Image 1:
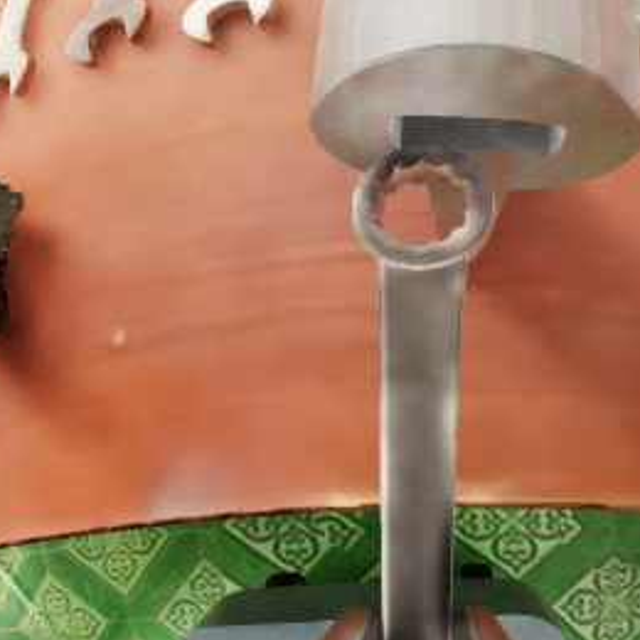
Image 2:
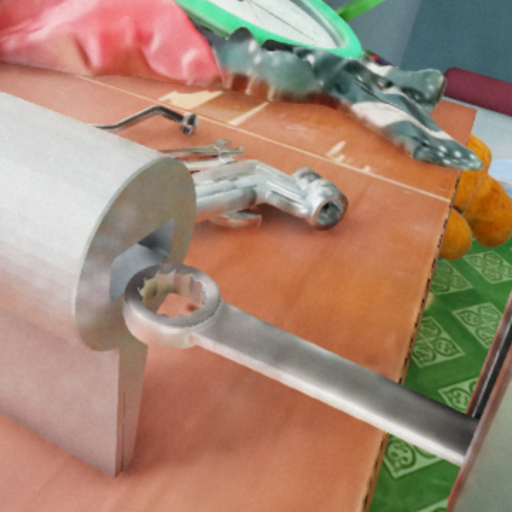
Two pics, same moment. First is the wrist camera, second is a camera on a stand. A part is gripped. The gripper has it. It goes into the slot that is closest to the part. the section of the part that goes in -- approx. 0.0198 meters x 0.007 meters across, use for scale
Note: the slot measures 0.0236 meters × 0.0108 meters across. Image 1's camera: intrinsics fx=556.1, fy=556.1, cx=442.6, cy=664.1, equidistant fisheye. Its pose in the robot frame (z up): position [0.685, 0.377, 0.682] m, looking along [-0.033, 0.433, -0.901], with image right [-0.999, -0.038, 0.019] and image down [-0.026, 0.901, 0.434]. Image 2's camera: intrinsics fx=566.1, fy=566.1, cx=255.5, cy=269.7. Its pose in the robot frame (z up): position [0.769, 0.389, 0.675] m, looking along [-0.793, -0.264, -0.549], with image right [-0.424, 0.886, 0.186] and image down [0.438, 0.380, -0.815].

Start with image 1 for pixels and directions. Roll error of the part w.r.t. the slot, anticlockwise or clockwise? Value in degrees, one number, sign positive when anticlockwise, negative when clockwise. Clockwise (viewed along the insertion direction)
+6

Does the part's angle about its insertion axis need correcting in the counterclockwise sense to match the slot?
No.
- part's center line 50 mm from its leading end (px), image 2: (354, 389)
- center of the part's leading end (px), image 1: (425, 152)
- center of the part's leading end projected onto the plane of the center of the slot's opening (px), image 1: (426, 140)
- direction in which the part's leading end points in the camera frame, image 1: [0.02, -0.90, -0.44]
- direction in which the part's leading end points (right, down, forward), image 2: [-0.89, -0.38, 0.25]
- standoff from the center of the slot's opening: 2.1 mm

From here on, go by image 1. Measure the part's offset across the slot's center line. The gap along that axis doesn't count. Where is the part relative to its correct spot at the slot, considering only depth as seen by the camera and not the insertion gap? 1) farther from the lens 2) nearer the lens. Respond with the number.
1

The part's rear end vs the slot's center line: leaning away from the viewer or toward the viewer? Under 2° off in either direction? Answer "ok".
ok

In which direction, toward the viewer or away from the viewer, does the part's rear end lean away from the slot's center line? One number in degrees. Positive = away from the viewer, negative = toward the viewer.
+1
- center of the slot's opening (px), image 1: (476, 134)
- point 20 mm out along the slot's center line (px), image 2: (223, 293)

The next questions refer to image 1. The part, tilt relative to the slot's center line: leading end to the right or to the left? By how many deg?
0°

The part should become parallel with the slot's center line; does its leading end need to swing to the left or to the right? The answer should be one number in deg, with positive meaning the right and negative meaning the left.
0
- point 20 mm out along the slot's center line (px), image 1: (473, 256)
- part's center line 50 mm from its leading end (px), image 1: (417, 479)
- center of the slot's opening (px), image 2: (143, 257)
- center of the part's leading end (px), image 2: (132, 285)
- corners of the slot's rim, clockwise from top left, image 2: (110, 261), (175, 216), (170, 255), (108, 304)
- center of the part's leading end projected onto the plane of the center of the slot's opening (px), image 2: (123, 281)
